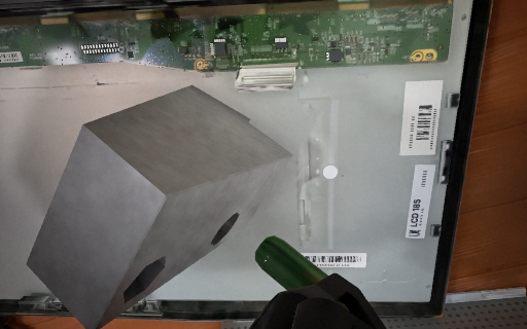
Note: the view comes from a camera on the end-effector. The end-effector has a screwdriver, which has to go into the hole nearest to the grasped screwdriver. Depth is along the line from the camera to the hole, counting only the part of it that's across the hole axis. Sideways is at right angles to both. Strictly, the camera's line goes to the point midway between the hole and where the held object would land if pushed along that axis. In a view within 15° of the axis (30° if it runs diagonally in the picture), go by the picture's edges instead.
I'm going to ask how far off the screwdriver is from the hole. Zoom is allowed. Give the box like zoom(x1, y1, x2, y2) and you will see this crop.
zoom(170, 169, 330, 329)
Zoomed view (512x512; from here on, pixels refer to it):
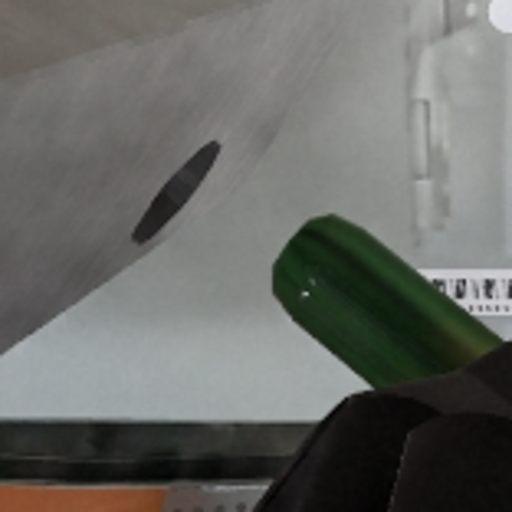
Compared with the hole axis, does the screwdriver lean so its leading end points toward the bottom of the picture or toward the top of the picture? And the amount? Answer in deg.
0 degrees
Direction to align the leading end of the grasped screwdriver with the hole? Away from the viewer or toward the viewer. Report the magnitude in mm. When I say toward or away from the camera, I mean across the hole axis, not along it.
Unclear from this view: probably between 2.0 mm toward and 9.0 mm away. I'd look again from closer, or from another side.
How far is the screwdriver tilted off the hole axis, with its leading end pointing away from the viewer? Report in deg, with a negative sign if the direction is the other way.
-2
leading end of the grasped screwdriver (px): [288, 240]
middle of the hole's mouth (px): [177, 192]
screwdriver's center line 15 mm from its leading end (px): [365, 303]
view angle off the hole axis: 78 degrees
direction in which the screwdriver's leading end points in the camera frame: [-0.78, -0.59, 0.21]
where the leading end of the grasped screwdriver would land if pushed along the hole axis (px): [195, 164]
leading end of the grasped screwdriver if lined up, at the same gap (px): [268, 269]
